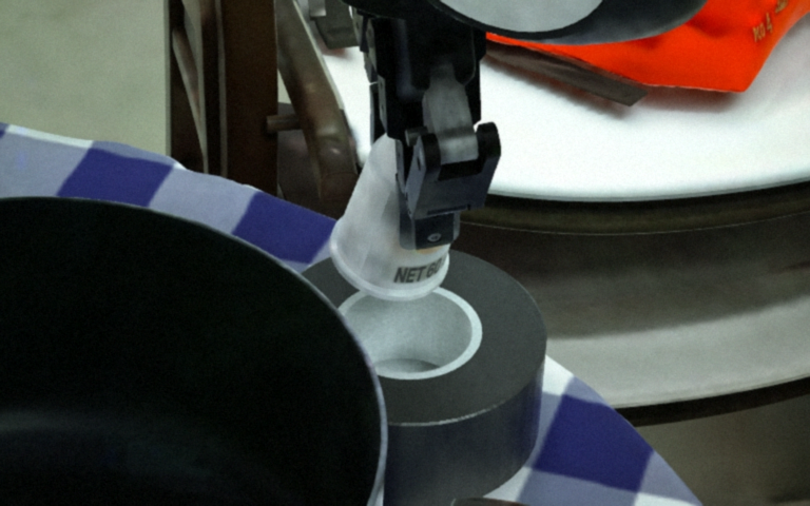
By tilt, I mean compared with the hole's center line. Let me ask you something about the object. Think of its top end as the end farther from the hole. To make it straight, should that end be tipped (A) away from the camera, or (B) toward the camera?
A
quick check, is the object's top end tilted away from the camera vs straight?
no
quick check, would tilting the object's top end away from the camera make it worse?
no
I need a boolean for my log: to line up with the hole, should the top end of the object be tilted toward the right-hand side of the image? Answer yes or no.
no
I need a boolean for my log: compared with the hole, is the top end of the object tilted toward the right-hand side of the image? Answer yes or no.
yes
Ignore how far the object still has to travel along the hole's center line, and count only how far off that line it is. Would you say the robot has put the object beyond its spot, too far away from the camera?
Yes
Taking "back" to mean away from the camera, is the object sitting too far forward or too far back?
too far back
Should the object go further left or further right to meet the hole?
right
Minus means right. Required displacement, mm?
-8.0 mm
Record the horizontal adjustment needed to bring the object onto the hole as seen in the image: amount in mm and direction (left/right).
8.0 mm right
